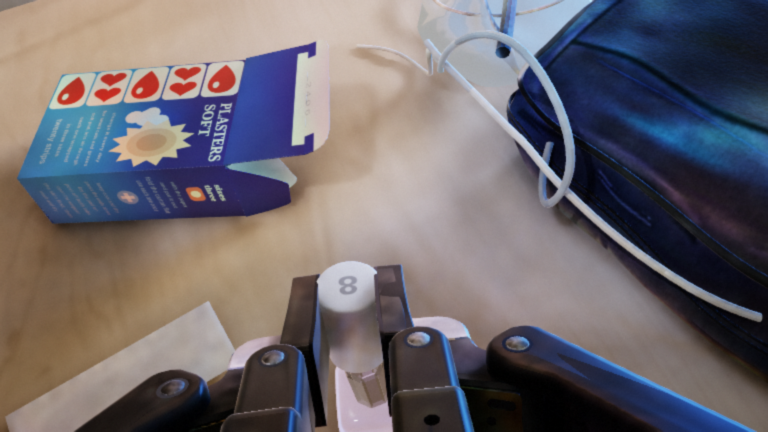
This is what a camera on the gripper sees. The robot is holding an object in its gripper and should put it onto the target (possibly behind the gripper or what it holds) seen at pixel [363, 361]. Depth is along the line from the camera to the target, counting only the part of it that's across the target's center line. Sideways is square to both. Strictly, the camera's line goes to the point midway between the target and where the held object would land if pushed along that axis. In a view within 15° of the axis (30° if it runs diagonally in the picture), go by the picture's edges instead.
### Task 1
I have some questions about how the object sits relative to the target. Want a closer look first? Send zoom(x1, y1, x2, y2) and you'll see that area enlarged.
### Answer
zoom(250, 242, 440, 432)
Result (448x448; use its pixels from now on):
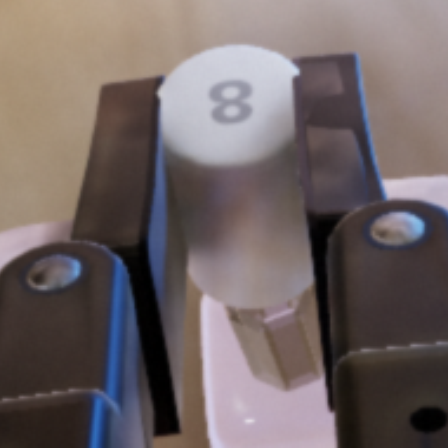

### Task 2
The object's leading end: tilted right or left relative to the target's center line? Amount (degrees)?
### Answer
Left, 6°

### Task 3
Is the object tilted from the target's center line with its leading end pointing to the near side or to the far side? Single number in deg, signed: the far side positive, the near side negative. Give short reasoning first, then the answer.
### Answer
Leading end at (256, 245)
20 mm back along its center line: (238, 144)
If it were straight, that would be at (231, 174)
The difference has a component of 26.8 px to the far side
At about 8.05 px/mm, that's 26.8 / 8.05 = 3.3 mm
Its tail end leans asin(3.3 / 20) = 9° that way, so its leading end points to the near side
Answer: -9

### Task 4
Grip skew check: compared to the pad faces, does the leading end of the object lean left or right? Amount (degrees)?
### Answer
0°

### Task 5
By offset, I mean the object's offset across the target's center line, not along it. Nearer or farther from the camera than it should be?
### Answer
nearer

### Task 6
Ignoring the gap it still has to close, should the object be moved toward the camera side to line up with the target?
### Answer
No
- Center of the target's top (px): (267, 282)
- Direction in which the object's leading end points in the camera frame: [0.07, 0.71, 0.70]
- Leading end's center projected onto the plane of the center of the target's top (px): (274, 292)
